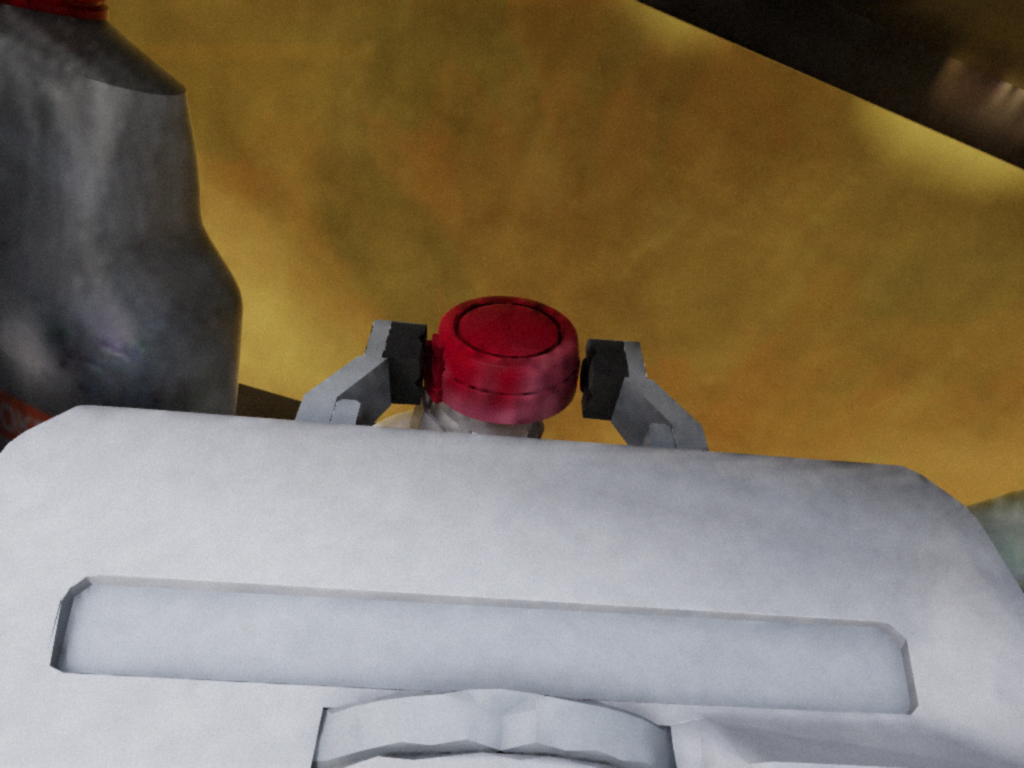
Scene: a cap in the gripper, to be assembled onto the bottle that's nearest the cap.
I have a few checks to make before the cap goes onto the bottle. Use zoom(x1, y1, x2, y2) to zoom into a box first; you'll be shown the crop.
zoom(370, 200, 640, 470)
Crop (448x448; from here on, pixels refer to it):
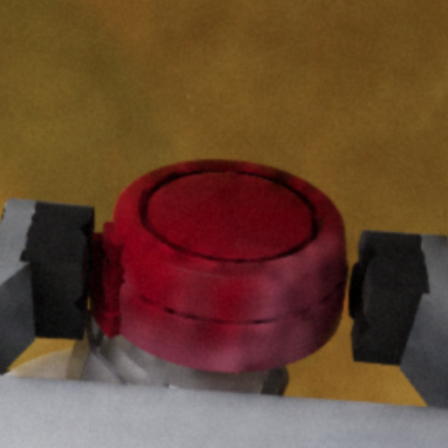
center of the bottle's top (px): (191, 340)
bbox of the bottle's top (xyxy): [110, 291, 270, 394]
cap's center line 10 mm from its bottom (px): (220, 252)
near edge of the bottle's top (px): (173, 386)
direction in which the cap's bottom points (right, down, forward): [-0.08, 0.81, 0.58]
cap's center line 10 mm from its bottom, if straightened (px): (234, 252)
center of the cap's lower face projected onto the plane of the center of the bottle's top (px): (200, 338)

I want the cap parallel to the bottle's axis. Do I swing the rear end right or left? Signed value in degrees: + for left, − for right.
-14

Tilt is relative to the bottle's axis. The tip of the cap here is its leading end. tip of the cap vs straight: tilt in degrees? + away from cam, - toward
+7°
